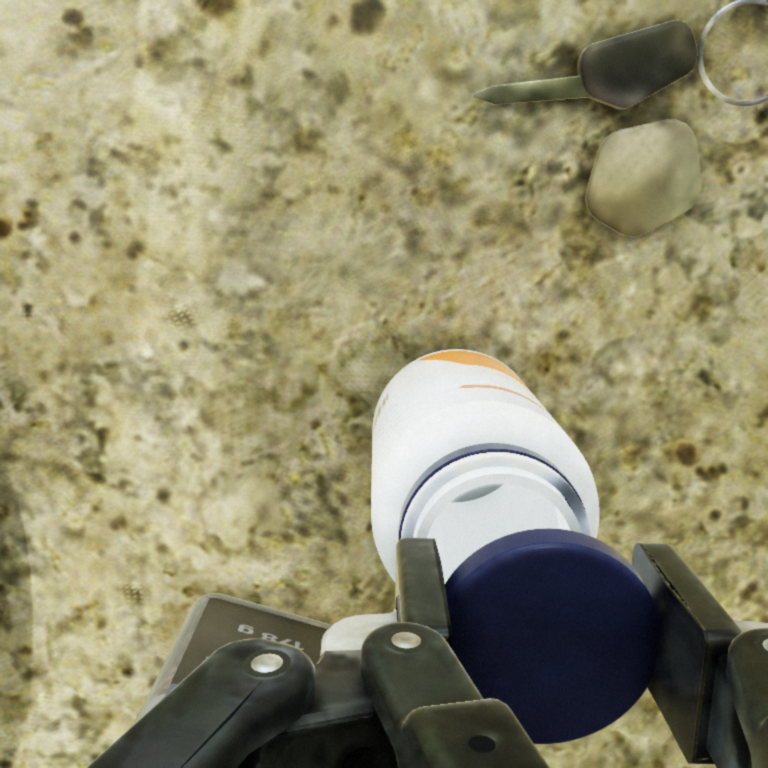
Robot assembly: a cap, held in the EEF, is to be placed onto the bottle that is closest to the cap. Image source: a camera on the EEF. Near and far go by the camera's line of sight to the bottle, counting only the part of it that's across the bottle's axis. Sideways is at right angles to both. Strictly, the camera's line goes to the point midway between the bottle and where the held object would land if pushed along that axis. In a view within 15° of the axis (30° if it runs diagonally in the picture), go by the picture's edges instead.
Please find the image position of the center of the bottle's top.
(499, 555)
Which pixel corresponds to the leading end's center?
(541, 628)
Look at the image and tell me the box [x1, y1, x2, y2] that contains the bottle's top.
[413, 473, 584, 634]
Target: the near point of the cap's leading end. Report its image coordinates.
(506, 534)
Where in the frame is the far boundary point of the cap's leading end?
(574, 717)
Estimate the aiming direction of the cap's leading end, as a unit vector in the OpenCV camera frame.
[-0.01, -0.27, 0.96]
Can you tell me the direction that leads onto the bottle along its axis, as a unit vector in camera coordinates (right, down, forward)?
[-0.01, -0.19, 0.98]
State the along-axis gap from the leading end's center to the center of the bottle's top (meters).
0.018
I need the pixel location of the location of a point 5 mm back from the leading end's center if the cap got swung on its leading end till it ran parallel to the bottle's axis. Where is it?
(546, 642)
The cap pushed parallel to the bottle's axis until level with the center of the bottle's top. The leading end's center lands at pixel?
(524, 585)
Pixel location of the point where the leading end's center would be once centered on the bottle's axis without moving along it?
(513, 595)
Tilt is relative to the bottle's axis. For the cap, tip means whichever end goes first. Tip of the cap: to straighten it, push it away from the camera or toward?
Away
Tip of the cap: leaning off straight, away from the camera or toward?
Toward
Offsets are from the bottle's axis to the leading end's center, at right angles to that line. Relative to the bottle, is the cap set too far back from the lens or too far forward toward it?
Too far back from the lens, 8 mm.
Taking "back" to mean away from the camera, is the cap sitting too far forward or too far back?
too far back
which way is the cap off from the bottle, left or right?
right
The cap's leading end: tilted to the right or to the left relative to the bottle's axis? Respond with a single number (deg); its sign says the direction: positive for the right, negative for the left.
1.8
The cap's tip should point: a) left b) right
a
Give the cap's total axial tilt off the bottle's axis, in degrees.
4.8
